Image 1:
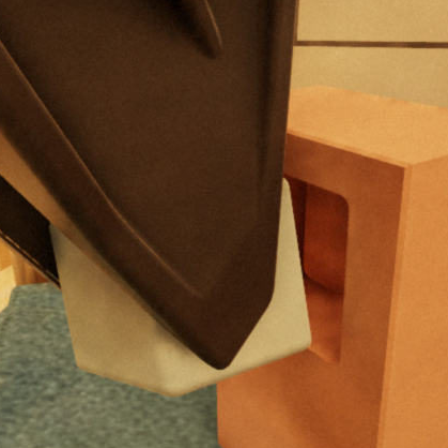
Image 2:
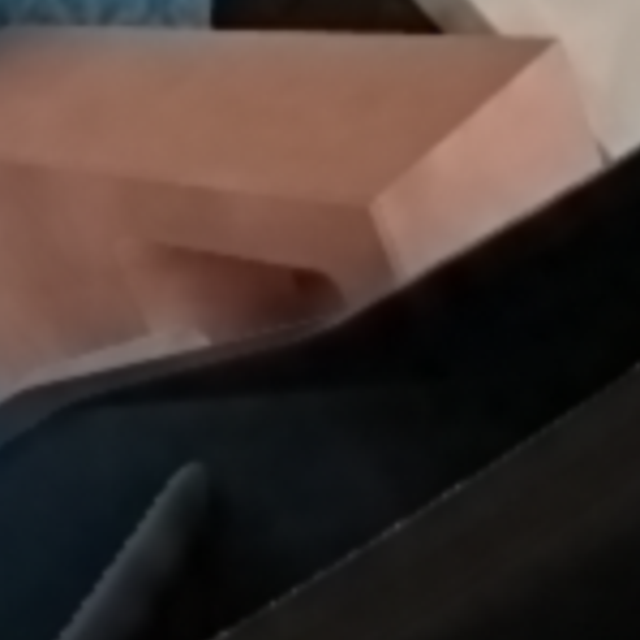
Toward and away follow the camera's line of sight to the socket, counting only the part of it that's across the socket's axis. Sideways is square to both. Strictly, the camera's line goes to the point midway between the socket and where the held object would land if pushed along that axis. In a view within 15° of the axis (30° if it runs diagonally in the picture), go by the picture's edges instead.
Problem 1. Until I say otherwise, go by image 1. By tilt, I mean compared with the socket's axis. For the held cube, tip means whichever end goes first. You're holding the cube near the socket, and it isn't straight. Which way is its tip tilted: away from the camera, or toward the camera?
away
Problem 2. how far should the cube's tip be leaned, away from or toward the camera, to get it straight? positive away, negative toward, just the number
-10°
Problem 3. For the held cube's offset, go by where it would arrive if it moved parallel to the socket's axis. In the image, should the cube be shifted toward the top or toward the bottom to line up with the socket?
Toward the bottom
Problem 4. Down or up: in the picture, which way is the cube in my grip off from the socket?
up
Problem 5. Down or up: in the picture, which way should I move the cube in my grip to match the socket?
down
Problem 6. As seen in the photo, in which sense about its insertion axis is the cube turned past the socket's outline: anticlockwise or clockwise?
anticlockwise
